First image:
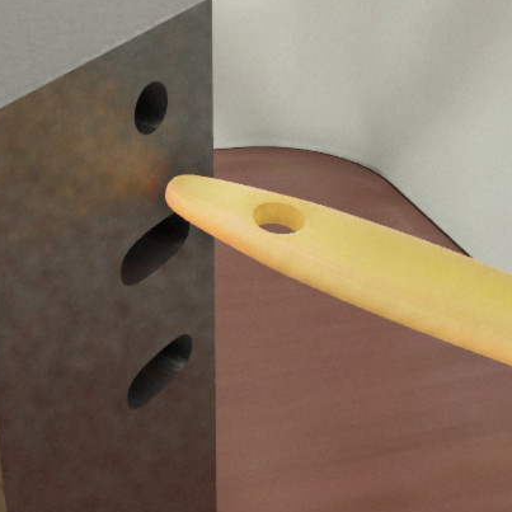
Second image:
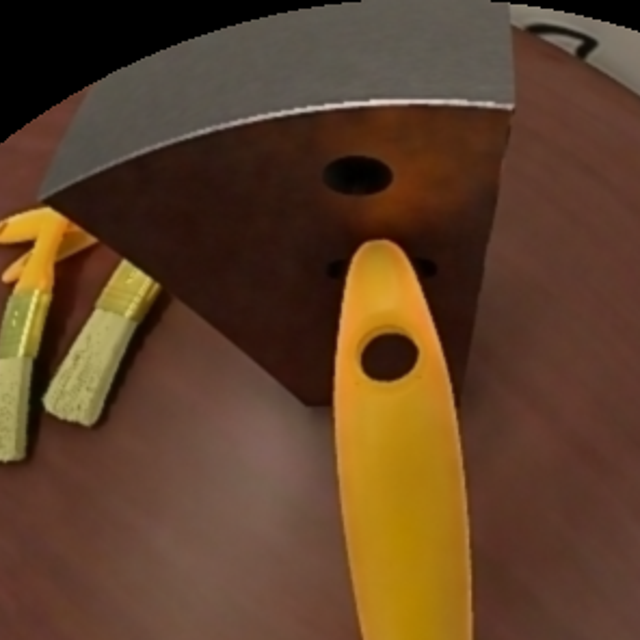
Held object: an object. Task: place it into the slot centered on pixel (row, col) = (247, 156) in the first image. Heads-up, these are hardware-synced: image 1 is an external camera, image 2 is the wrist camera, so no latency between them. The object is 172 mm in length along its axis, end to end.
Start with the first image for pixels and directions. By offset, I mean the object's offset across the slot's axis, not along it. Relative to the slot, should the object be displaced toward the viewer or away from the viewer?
Away from the viewer

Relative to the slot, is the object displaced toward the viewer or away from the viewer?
Toward the viewer

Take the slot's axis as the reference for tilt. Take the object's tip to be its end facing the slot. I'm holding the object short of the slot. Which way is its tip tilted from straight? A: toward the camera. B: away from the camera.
A

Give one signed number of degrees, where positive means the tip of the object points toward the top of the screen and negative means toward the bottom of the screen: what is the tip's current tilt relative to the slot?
2

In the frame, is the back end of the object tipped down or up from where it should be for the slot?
down

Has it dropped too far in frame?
No

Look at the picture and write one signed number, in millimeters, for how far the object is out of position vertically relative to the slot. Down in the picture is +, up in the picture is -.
-8.9 mm
